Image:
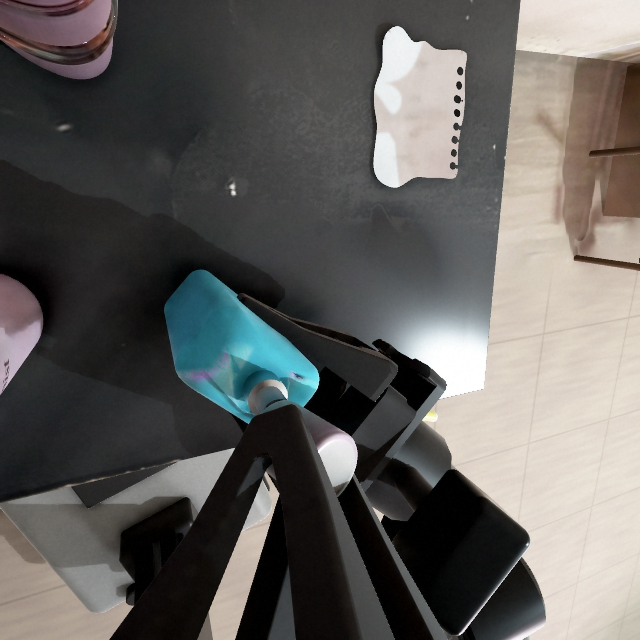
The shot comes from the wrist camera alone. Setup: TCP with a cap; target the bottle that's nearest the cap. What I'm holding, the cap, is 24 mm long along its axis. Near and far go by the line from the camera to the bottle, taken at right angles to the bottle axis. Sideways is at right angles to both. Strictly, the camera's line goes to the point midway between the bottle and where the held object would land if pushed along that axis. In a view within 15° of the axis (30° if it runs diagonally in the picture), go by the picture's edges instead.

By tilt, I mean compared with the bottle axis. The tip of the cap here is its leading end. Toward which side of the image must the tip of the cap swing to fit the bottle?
Right
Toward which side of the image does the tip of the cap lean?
Left
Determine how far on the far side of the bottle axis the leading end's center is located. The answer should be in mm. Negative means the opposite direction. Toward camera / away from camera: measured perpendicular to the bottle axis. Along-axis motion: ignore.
1.8
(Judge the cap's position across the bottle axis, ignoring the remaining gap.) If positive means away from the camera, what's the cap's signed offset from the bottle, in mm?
+1.8 mm
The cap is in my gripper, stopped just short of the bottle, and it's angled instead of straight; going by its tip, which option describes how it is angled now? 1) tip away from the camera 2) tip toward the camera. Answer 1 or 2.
2
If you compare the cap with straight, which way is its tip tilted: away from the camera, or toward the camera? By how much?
Toward the camera, 9 degrees
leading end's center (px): [277, 433]
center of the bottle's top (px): [277, 413]
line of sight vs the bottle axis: 32°
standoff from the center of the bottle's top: 6.6 mm
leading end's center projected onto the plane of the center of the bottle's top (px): [271, 422]
